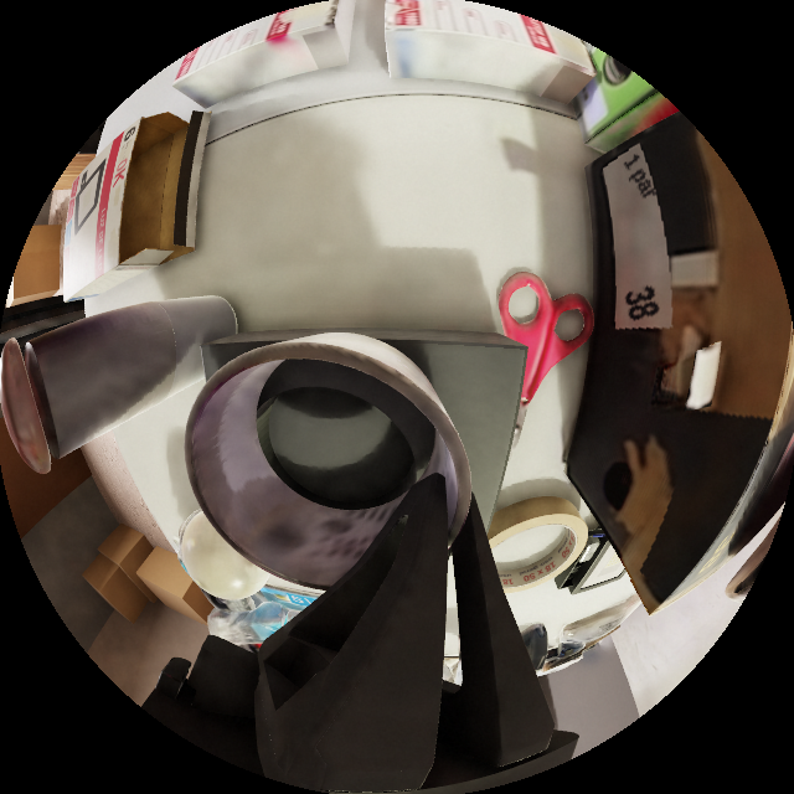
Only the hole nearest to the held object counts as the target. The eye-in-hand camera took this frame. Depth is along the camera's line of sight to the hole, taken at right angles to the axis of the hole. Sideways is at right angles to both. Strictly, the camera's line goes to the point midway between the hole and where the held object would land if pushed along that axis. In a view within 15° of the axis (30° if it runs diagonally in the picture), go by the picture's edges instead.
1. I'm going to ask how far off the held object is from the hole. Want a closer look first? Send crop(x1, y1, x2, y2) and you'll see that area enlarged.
crop(150, 150, 600, 600)
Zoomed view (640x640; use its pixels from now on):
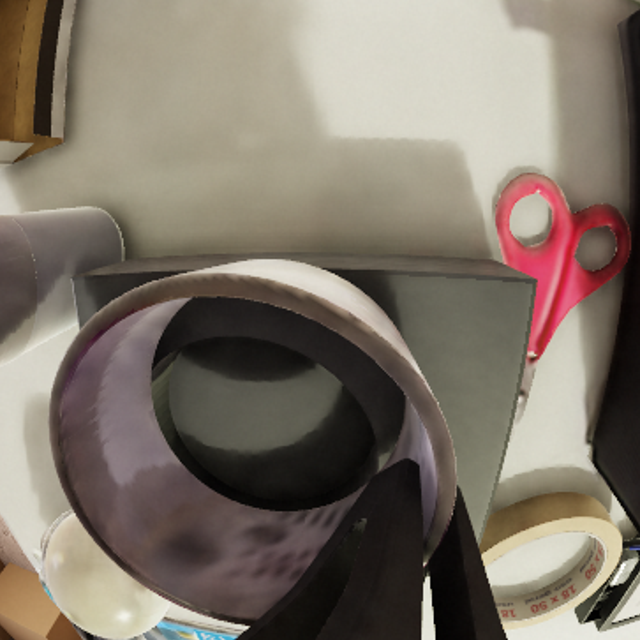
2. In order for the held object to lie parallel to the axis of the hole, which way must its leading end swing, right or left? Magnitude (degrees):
1° right
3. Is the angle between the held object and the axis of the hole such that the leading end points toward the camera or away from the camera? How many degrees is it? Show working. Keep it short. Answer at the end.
If it were straight, the held object would be seen about 32° from end-on
It's seen about 27° from end-on
Its tail end leans 32 - 27 = 5° toward the camera, so its leading end points away from the camera
Final answer: 5° away
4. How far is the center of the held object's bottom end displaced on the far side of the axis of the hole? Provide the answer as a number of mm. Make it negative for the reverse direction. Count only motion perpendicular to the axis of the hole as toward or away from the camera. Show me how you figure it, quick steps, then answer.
Leading end at (271, 406), hole at (248, 459)
Gap along the axis ≈ 4.5 mm
Pushed straight in, it lands at (275, 399)
Its miss has a component of 65.2 px toward the camera
Scale that way ≈ 2.7 px/mm
Offset = 65.2 / 2.7 = 24.1 mm
Final answer: -24.1
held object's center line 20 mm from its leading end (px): (256, 442)
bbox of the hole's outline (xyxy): [135, 336, 378, 545]
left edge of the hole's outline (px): (137, 401)
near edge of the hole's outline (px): (298, 351)
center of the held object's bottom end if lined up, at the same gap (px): (244, 467)
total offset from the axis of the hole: 24.2 mm
